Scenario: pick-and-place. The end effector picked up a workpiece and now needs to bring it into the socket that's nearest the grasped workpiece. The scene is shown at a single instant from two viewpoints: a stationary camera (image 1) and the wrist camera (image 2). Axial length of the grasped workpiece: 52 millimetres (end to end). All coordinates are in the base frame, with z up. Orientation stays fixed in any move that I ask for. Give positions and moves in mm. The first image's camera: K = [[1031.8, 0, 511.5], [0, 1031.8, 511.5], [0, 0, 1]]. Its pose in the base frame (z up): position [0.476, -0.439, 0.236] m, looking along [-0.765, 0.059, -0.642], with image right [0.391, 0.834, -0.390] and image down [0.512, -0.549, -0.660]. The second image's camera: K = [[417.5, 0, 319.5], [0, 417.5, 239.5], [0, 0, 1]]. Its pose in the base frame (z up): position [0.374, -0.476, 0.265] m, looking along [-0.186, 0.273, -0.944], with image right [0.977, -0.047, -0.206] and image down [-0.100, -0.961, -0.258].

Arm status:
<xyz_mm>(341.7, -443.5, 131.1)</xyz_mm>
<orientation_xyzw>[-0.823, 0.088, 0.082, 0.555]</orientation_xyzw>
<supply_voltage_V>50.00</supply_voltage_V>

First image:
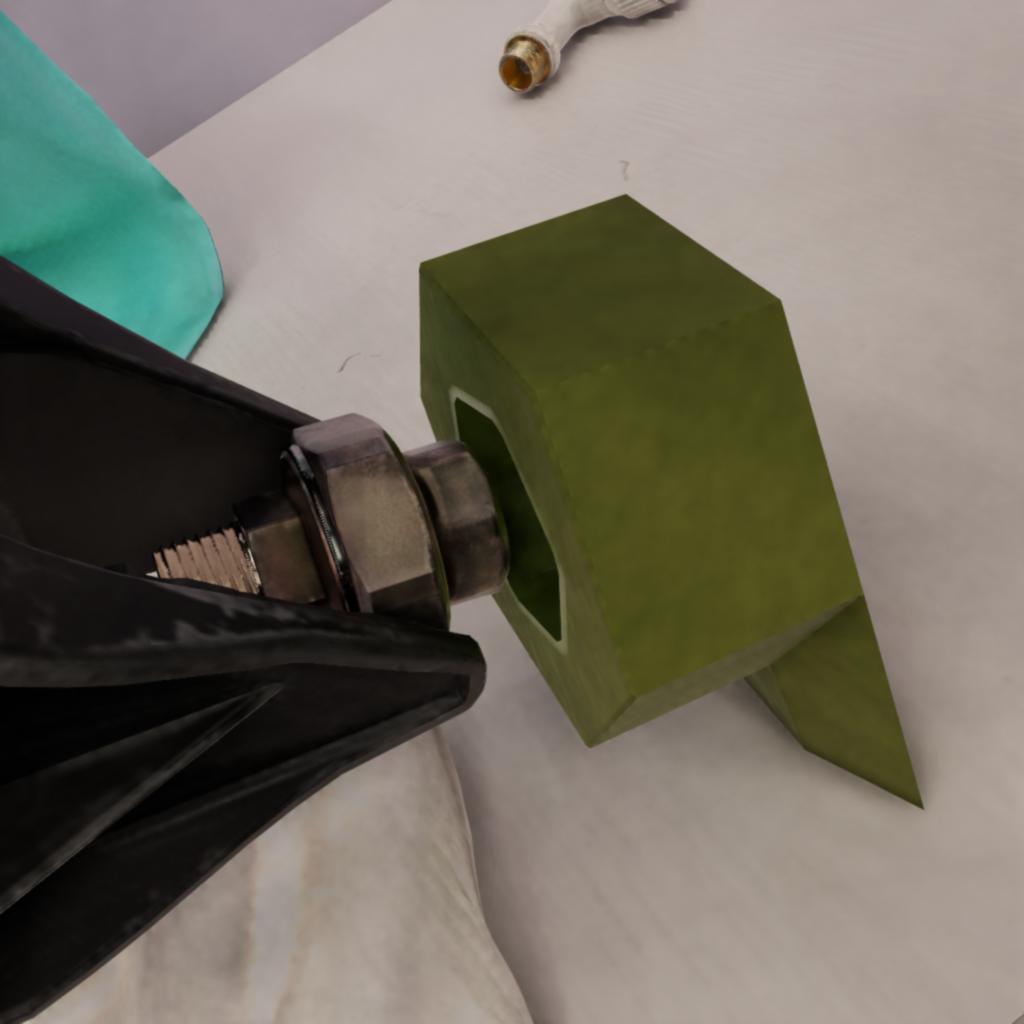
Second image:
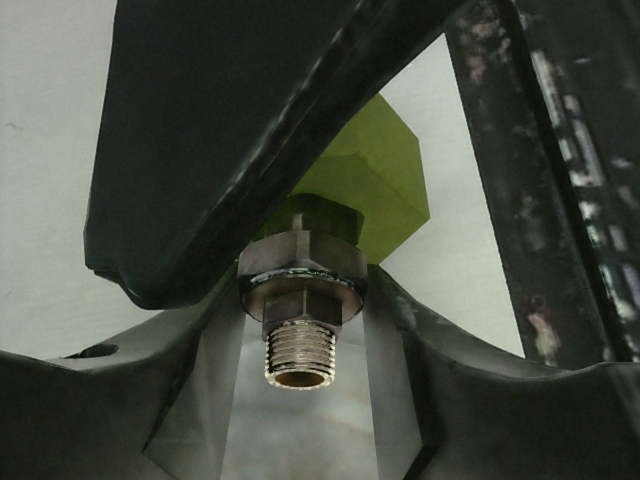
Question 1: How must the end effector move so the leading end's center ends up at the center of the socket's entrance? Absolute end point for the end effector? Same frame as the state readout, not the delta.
(341.1, -440.2, 126.1)
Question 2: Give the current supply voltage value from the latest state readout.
50.00 V
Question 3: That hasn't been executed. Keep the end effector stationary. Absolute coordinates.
(341.7, -443.5, 131.1)
